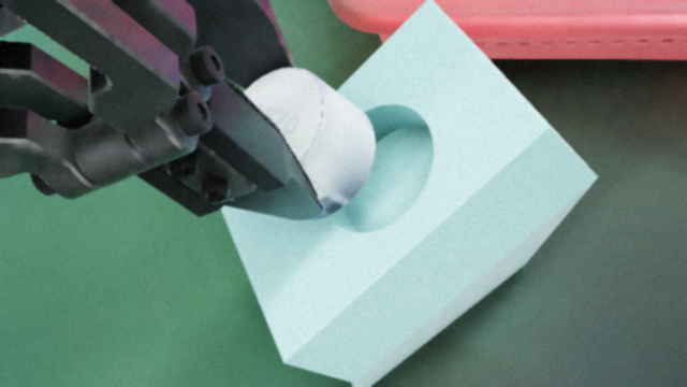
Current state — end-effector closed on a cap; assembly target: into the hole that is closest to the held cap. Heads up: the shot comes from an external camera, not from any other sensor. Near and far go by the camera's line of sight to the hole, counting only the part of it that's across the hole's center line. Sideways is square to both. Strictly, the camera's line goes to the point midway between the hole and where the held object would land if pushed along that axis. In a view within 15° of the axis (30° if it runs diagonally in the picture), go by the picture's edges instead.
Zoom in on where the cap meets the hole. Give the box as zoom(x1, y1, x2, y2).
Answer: zoom(260, 40, 530, 310)
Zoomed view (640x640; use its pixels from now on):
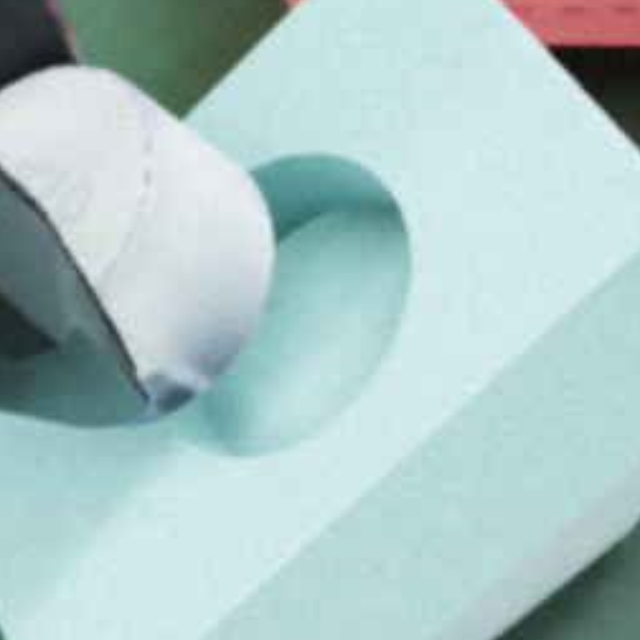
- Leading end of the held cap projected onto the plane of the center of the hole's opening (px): (187, 312)
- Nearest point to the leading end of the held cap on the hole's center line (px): (231, 276)
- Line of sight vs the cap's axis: 44°
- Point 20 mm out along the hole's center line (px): (152, 225)
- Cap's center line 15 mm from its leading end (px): (62, 229)
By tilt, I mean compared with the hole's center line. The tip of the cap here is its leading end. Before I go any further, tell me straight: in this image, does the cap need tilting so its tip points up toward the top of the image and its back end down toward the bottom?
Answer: Yes
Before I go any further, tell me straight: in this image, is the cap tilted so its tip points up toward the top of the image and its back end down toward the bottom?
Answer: No
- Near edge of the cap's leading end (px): (244, 351)
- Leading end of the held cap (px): (148, 288)
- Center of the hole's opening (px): (269, 301)
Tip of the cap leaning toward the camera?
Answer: No
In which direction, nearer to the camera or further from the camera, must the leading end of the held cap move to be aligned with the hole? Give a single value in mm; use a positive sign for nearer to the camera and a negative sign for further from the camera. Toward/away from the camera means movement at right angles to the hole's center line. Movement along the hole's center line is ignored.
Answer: 9.6
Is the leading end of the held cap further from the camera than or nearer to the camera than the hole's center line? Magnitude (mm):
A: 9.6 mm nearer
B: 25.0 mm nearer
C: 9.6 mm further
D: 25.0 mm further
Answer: C
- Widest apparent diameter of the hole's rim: 328 px
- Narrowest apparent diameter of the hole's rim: 239 px
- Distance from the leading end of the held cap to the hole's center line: 11.2 mm
